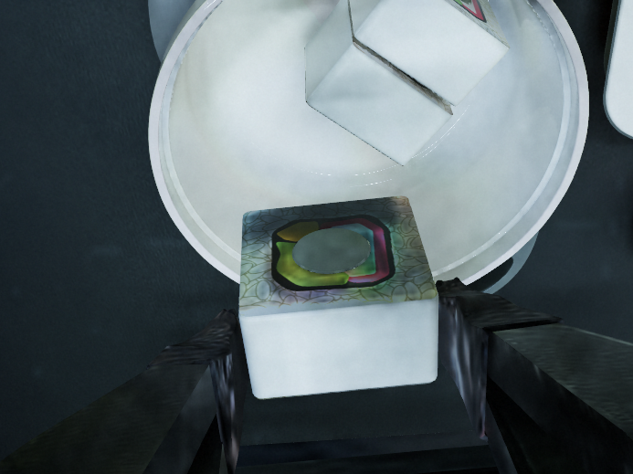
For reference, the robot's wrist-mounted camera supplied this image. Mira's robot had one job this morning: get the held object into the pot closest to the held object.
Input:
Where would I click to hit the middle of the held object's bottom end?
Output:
(328,242)

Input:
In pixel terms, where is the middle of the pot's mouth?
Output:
(368,154)

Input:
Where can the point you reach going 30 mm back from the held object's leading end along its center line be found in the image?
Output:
(339,326)

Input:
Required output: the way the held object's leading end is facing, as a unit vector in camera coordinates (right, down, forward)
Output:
[-0.04, -0.58, 0.82]

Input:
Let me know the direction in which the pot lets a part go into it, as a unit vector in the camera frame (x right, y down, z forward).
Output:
[-0.04, -0.64, 0.77]

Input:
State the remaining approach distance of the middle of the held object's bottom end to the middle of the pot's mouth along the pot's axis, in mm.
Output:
37.0 mm

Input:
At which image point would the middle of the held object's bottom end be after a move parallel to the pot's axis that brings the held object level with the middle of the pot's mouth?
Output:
(319,157)

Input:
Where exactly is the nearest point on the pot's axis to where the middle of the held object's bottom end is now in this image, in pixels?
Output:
(384,239)

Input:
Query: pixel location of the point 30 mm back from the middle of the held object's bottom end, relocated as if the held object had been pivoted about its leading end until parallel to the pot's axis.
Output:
(337,335)

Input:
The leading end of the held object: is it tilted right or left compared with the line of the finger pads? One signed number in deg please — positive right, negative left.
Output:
0

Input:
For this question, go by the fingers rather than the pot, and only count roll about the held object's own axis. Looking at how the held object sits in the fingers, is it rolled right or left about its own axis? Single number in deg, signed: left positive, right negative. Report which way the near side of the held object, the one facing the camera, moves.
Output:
0

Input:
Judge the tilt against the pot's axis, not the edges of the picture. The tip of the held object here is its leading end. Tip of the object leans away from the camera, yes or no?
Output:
Yes

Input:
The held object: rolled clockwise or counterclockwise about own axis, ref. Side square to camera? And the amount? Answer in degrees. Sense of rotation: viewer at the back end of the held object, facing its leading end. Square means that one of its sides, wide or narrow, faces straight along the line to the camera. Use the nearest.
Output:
clockwise, 2°

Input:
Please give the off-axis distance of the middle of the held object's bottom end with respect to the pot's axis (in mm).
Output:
13.0 mm
